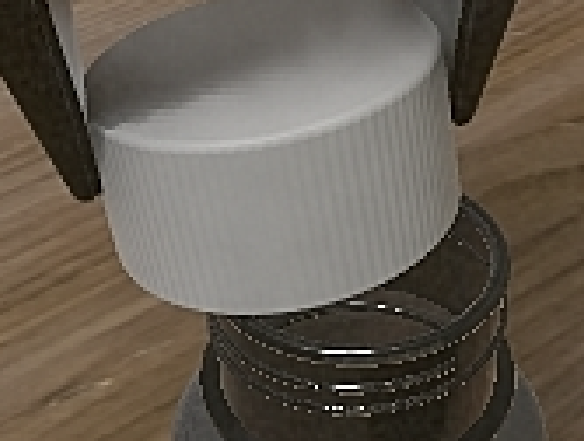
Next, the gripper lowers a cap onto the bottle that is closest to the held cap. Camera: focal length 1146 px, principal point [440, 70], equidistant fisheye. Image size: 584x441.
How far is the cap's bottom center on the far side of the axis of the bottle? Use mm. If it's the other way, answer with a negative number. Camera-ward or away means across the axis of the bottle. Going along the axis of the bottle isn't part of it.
3
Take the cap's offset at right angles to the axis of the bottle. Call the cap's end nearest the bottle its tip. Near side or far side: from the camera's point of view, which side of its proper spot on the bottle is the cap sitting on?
Far side
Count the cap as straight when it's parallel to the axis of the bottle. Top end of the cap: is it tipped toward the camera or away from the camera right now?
away
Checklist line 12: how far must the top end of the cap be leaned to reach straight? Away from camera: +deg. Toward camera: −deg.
-4°
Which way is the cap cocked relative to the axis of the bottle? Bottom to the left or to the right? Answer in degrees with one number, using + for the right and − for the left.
8
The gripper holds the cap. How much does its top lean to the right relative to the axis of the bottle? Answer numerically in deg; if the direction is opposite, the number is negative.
-8
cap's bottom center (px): [286, 208]
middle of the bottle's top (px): [356, 248]
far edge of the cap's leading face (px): [290, 126]
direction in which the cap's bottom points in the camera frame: [0.10, 0.90, 0.43]
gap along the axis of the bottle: 4 mm
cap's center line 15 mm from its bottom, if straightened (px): [281, 87]
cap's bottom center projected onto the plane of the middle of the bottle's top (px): [288, 235]
